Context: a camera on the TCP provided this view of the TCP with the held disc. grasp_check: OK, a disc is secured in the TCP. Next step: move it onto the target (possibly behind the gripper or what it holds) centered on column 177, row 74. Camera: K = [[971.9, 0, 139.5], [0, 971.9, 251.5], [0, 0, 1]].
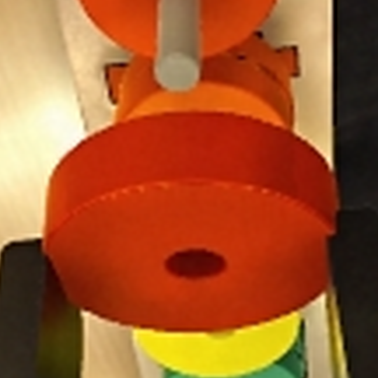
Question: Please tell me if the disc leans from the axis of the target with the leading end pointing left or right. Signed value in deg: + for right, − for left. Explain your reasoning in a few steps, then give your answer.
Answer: Leading end at (190, 199)
10 mm back along its center line: (191, 267)
If it were straight, that would be at (189, 254)
The difference has a component of 2.0 px right
At about 8.22 px/mm, that's 2.0 / 8.22 = 0.2 mm
Its rear end leans asin(0.2 / 10) = 1° that way, so its leading end points left
Answer: -1
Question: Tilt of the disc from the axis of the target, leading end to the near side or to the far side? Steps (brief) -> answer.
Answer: Leading end at (190, 199)
10 mm back along its center line: (191, 267)
If it were straight, that would be at (189, 254)
The difference has a component of 14.5 px to the far side
At about 5.78 px/mm, that's 14.5 / 5.78 = 2.5 mm
Its rear end leans asin(2.5 / 10) = 14° that way, so its leading end points to the near side
Answer: Near side
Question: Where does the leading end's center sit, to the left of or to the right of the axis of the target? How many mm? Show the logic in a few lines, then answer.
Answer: Leading end at (190, 199), target at (177, 74)
Gap along the axis ≈ 27.8 mm
Pushed straight on, it lands at (192, 75)
Its miss has a component of 14.4 px right
Scale that way ≈ 6.75 px/mm
Offset = 14.4 / 6.75 = 2.1 mm
Answer: 2.1 mm right
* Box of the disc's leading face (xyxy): [47, 107, 335, 270]
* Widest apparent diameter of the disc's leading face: 290 px
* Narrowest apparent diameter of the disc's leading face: 162 px
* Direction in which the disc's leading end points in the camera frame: [0.02, -0.86, 0.51]
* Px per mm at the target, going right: 6.7
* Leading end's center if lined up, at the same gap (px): (173, 199)
